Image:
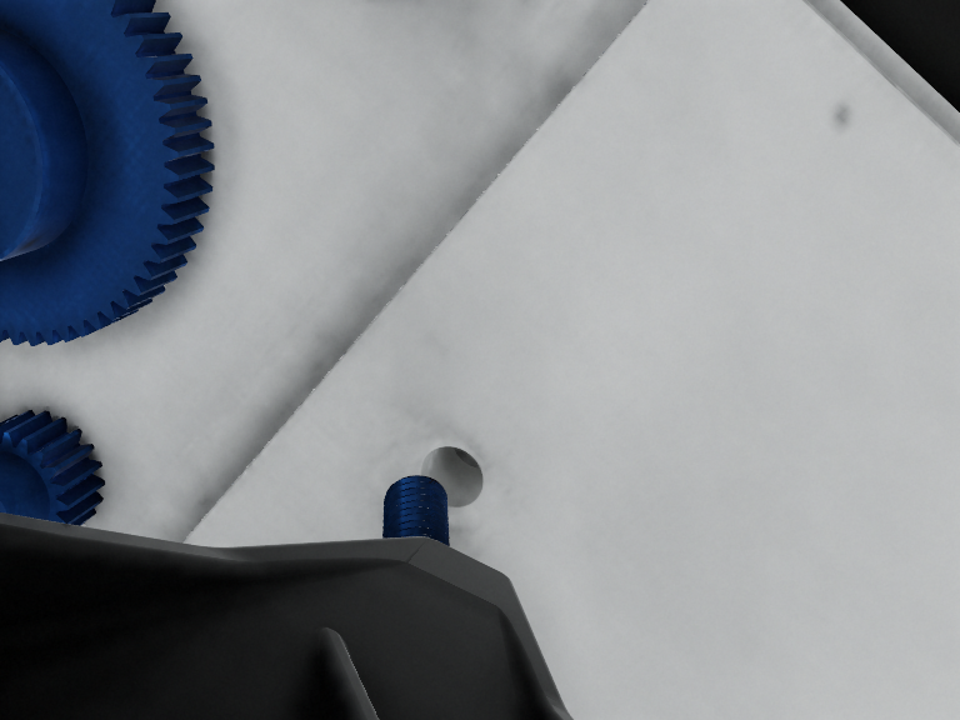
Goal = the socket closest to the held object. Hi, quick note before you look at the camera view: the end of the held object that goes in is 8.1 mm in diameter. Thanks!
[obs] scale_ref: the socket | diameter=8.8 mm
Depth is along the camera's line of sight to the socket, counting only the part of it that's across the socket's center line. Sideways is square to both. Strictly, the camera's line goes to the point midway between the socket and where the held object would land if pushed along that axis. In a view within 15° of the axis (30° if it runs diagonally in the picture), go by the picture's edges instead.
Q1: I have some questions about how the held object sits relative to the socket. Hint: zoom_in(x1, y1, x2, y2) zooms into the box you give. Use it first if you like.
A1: zoom_in(360, 390, 520, 550)
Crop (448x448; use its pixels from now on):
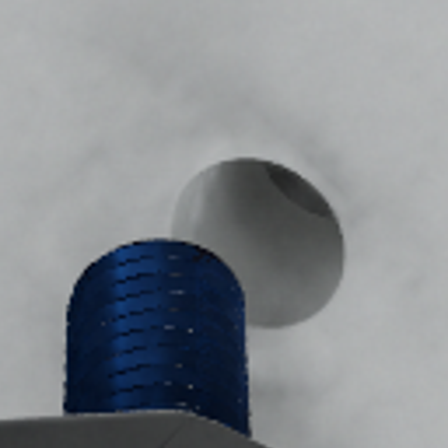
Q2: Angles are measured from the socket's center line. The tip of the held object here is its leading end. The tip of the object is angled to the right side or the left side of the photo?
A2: It is angled to the left side.
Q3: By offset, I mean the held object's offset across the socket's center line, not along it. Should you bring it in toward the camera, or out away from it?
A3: Out away from it
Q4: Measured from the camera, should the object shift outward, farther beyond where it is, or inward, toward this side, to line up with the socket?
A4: Outward
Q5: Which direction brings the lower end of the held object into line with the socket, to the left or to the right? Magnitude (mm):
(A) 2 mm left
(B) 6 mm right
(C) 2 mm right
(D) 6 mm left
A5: C
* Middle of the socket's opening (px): (255, 245)
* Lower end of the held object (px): (155, 304)
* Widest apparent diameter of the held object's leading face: 177 px
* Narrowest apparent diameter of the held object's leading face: 140 px
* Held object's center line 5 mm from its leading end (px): (156, 373)
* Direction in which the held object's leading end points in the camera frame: [-0.05, -0.50, 0.86]
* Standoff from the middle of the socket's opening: 11 mm
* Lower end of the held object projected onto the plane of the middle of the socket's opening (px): (232, 211)
